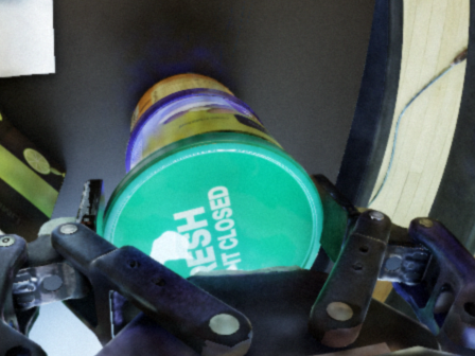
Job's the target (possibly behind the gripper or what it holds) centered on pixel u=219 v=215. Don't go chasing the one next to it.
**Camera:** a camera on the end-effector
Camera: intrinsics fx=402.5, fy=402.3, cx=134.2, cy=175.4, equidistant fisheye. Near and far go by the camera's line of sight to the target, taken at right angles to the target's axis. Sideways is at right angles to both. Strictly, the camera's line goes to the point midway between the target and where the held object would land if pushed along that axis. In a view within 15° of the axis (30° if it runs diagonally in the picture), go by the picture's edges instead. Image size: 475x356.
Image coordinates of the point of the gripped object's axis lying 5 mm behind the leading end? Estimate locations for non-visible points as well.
x=215, y=246

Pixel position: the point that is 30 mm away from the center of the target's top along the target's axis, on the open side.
x=232, y=254

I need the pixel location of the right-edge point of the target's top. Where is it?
x=303, y=187

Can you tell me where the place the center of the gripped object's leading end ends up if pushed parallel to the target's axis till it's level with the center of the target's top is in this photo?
x=204, y=205

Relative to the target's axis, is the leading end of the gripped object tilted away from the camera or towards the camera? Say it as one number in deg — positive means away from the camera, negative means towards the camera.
0

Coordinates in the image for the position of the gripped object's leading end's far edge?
x=236, y=312

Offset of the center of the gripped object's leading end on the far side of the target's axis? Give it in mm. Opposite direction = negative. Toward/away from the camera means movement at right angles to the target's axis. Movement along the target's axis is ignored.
-7.9

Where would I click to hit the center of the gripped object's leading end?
x=213, y=239

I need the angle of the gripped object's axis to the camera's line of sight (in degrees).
36
